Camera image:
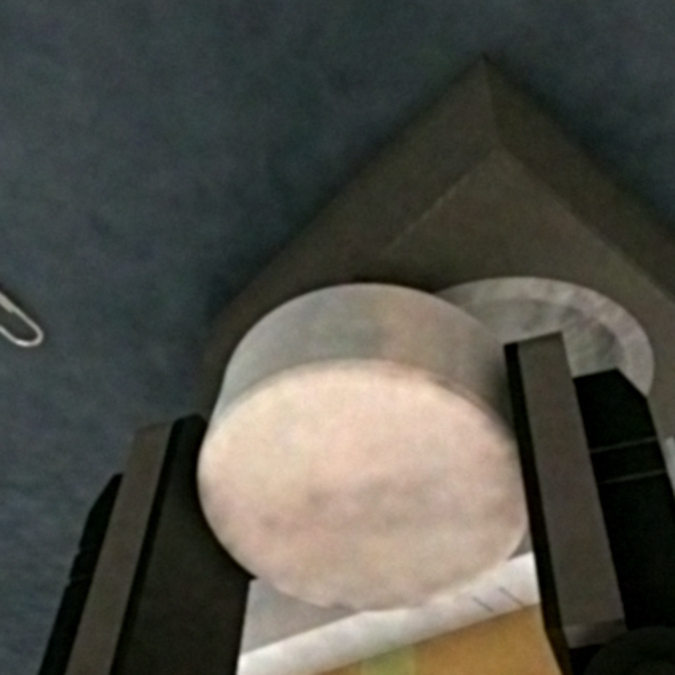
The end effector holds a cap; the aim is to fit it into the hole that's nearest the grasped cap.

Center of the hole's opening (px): [498, 393]
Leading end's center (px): [374, 417]
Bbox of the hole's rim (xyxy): [370, 297, 629, 468]
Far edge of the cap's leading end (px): [388, 526]
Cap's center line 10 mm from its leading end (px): [368, 466]
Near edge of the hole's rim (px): [498, 298]
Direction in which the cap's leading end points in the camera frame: [0.05, -0.60, 0.80]
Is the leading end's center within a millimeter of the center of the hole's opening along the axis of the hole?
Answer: No
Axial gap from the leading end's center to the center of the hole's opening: 17 mm
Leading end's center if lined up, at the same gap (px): [510, 480]
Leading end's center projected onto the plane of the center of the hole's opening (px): [373, 328]
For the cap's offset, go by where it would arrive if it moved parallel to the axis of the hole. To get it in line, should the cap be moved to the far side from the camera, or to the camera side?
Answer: To the far side from the camera, 17 mm.
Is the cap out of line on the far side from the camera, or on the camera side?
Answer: On the camera side, 17 mm.
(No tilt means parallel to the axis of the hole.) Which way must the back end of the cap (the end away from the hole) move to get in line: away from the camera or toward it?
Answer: Away from the camera
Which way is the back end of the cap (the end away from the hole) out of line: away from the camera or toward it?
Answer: Toward it
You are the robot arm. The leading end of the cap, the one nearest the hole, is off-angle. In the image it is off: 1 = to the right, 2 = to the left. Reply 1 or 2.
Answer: 1
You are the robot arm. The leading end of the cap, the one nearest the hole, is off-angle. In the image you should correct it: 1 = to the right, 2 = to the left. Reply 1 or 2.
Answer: 2
